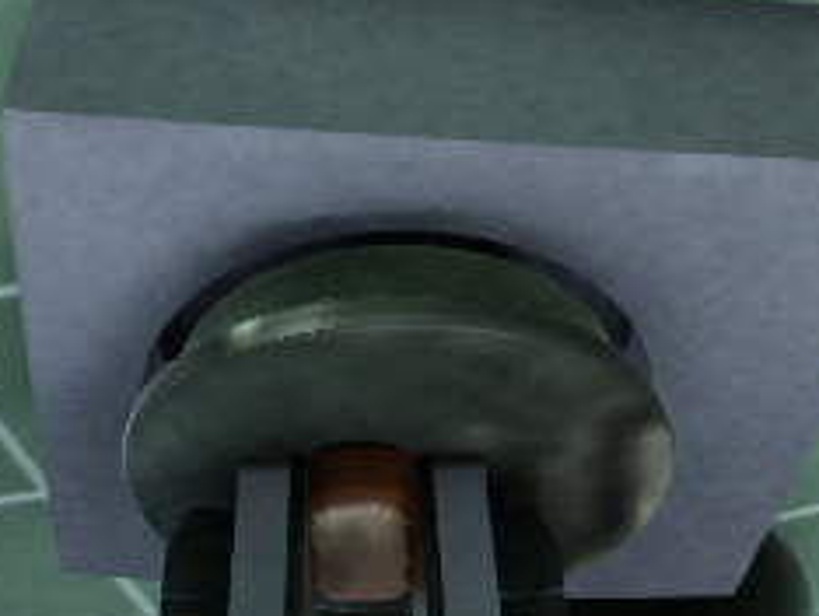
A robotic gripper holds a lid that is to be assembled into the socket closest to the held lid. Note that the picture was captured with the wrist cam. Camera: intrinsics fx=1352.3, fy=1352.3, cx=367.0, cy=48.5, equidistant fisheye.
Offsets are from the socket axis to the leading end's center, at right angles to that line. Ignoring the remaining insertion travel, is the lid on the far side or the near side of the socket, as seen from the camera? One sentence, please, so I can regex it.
It is on the near side.
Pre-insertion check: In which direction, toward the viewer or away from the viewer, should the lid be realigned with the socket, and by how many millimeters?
Away from the viewer, 7.3 mm
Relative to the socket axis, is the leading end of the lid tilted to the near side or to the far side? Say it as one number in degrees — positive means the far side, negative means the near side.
-4
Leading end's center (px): [397, 387]
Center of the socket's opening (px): [397, 414]
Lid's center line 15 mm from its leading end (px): [400, 499]
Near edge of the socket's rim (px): [392, 230]
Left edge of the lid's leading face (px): [182, 389]
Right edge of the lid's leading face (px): [613, 379]
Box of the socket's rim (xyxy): [140, 232, 652, 551]
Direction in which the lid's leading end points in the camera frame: [0.00, -0.64, 0.77]
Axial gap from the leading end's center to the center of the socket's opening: 1.8 mm
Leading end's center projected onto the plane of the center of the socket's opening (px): [397, 375]
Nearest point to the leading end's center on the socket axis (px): [397, 426]
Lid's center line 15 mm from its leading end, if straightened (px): [400, 494]
